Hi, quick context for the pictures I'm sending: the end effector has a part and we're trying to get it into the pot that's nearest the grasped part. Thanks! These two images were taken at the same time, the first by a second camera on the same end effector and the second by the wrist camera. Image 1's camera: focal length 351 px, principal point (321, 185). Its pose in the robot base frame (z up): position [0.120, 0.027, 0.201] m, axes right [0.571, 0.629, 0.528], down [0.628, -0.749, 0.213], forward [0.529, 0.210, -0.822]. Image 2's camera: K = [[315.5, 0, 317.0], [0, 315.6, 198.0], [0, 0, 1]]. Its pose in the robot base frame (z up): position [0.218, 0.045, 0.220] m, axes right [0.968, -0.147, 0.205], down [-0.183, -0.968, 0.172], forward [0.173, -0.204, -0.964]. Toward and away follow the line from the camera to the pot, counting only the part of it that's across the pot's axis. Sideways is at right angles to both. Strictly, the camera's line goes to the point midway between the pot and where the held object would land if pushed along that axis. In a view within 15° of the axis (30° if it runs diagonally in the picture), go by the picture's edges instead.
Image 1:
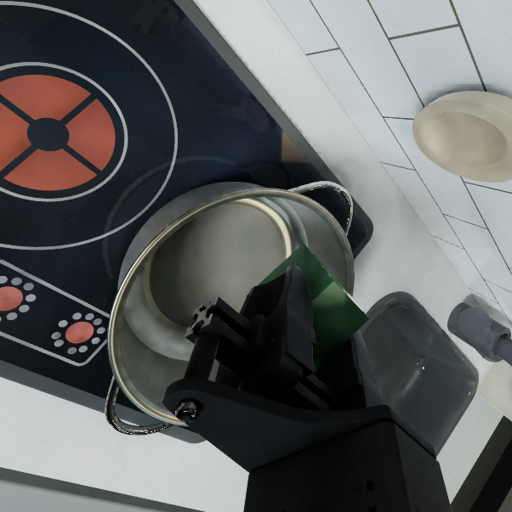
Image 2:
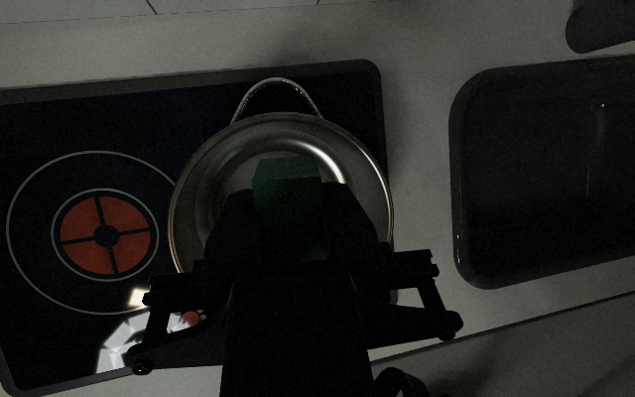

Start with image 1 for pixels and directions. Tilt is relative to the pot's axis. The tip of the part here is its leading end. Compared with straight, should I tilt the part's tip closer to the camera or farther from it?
Closer to the camera.
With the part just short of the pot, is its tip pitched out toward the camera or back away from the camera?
Back away from the camera
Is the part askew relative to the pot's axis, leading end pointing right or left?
Right
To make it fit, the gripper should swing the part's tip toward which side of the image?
Left
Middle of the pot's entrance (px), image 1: (254, 311)
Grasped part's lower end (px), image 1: (291, 285)
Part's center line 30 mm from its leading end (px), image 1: (311, 321)
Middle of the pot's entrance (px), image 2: (288, 229)
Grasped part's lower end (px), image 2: (289, 192)
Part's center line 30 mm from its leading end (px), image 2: (290, 215)
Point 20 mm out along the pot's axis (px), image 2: (293, 240)
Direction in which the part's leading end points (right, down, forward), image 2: [-0.09, -0.34, 0.94]
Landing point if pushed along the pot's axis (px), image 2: (288, 190)
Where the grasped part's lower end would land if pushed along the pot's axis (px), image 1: (286, 279)
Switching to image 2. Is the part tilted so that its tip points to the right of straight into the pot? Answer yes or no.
yes
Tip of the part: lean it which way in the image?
Left
